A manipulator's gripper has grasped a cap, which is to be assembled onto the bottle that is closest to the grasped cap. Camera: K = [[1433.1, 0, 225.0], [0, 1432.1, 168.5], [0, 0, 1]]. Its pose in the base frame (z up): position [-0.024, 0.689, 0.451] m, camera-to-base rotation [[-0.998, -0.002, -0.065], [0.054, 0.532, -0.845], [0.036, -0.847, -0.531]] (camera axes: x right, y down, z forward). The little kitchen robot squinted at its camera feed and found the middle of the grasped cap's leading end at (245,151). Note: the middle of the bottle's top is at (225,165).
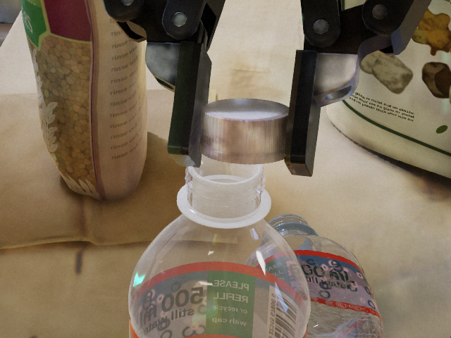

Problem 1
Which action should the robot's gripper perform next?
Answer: Swing the cap's back end 14.6° closer to the camera, pivoting on its lower end. Shift the cap 6.4 mm left and 2.0 mm farther from the camera. Then guide it straight on.
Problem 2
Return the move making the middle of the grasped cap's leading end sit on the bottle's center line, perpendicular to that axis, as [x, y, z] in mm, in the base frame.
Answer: [6.2, -2.5, 0.0]
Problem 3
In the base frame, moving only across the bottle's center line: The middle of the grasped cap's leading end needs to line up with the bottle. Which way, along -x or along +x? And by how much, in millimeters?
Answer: +x, 6.2 mm
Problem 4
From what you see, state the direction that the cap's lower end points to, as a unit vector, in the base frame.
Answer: [0.00, 0.25, -0.97]
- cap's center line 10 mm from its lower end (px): (246,122)
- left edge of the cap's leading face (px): (199,150)
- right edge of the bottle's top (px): (263,167)
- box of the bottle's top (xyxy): [188, 146, 263, 185]
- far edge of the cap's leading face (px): (246,138)
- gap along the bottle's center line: 7.0 mm
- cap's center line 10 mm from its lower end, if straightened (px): (246,125)
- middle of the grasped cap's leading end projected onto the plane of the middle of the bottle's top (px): (244,169)
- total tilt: 14.7°
